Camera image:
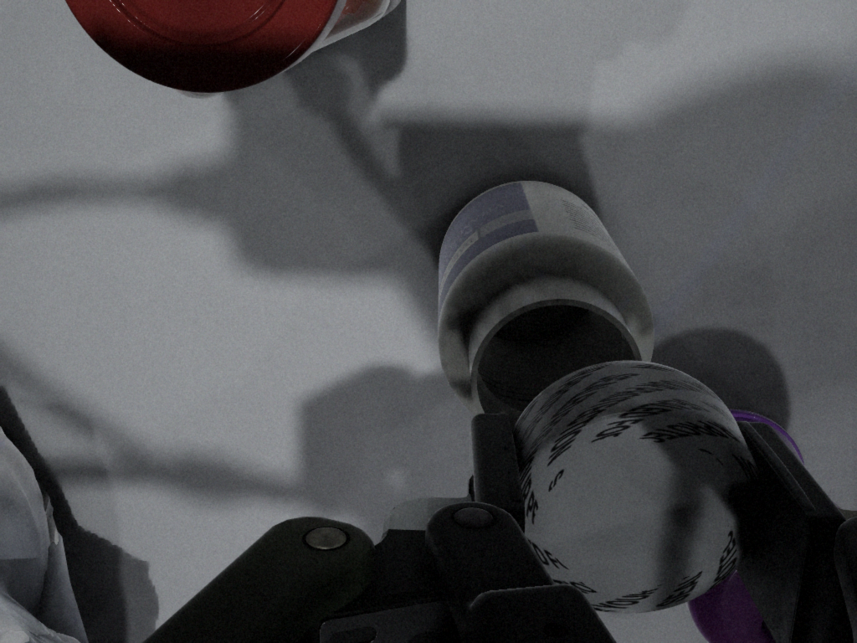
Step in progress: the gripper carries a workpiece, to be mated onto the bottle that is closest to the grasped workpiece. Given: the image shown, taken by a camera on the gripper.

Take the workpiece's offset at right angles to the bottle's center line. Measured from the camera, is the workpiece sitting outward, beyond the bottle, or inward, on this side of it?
Outward
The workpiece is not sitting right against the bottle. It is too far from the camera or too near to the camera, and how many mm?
Too far from the camera, by 5.5 mm.
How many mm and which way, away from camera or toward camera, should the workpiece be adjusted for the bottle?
5.5 mm toward the camera.
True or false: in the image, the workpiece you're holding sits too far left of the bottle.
False
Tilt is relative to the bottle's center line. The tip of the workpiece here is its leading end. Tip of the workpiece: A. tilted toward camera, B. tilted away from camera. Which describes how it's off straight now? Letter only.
A
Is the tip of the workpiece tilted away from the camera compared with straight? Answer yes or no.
no
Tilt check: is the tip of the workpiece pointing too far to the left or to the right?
right
